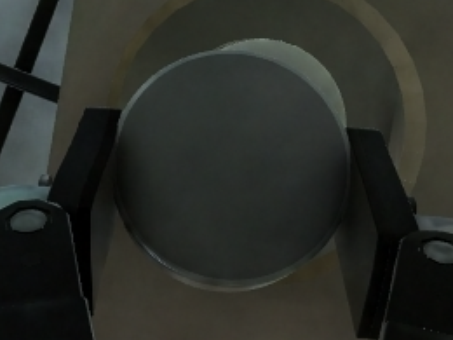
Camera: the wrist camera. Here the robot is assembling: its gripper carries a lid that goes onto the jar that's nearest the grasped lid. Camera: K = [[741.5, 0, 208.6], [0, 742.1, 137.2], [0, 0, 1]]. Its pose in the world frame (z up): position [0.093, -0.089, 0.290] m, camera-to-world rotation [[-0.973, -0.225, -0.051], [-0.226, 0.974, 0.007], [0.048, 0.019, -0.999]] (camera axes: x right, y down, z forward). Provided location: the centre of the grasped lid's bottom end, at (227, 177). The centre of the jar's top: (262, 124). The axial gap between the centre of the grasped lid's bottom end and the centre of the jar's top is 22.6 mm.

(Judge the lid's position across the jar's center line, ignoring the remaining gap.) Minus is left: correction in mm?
9.8 mm
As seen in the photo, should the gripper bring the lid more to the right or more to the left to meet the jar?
It should bring it more to the right.
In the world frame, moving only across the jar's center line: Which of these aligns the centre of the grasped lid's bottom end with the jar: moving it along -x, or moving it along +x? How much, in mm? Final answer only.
-x, 7.2 mm
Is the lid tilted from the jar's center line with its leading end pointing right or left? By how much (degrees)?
0°
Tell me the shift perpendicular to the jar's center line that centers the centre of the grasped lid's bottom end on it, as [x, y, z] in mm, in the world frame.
[-7.2, -12.5, 0.0]
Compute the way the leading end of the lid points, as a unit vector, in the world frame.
[-0.06, 0.28, -0.96]
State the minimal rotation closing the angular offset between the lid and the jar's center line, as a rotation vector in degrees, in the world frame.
[-16, -4, 0]
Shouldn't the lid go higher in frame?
Yes
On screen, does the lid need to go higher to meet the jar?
Yes
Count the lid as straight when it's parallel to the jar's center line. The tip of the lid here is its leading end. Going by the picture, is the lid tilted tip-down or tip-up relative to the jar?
tip-down
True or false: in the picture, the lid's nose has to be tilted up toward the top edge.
True
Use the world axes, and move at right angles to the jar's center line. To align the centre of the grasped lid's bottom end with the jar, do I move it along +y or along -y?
-y
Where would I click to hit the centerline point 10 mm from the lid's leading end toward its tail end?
(231, 166)
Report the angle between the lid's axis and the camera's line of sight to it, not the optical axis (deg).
13°
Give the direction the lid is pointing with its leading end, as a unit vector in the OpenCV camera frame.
[-0.05, 0.27, 0.96]
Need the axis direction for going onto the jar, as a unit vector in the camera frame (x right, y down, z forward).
[-0.05, -0.02, 1.00]
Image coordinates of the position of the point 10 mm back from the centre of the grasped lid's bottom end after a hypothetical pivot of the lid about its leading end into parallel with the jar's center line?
(230, 181)
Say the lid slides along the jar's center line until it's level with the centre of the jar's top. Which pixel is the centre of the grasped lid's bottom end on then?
(219, 170)
